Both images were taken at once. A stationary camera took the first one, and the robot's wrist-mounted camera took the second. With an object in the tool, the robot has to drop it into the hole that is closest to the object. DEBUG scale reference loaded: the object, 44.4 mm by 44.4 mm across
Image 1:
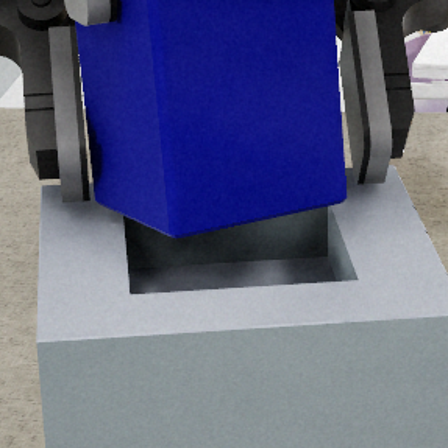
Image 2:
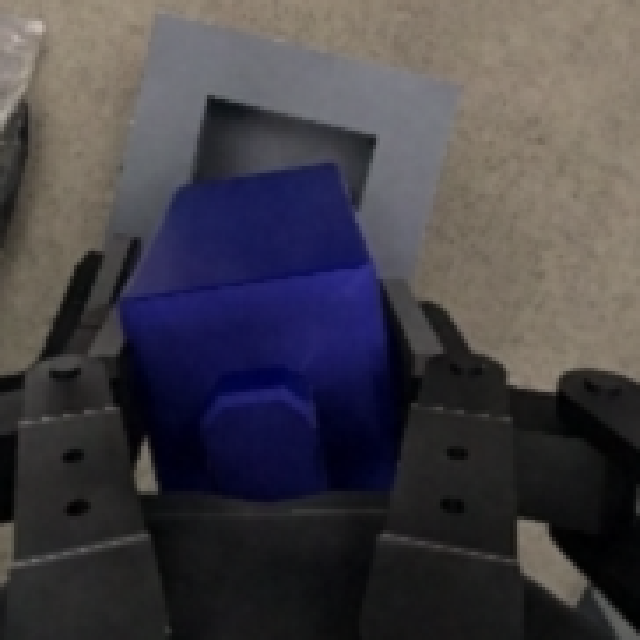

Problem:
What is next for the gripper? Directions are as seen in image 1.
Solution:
Tilt the object's back end 3° to the right and 8° nearer to the camera, pivoting on its leading end. Twist it 23° clockwise, as seen from its back end. Shift the object 0.33 cm to the right and 1.27 cm nearer to the camera. Then slide it straight in.
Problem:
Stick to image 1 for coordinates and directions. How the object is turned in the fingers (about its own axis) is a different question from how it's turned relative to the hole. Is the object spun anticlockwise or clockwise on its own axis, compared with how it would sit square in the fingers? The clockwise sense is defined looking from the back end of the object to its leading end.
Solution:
anticlockwise
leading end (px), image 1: x=218, y=202
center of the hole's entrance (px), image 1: x=234, y=243
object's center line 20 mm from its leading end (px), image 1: x=211, y=118
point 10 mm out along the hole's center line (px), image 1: x=233, y=202
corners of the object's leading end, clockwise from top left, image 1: x=92, y=203, x=257, y=170, x=350, y=202, x=173, y=240
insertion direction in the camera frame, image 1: [0.03, 0.91, 0.42]
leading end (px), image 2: x=269, y=250
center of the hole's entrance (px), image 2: x=272, y=200
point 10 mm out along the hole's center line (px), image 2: x=271, y=205
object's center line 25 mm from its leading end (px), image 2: x=268, y=284
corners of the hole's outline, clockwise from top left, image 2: x=207, y=94, x=378, y=136, x=335, y=304, x=167, y=263
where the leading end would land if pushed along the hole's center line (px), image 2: x=269, y=246
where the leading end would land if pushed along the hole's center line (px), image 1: x=219, y=222
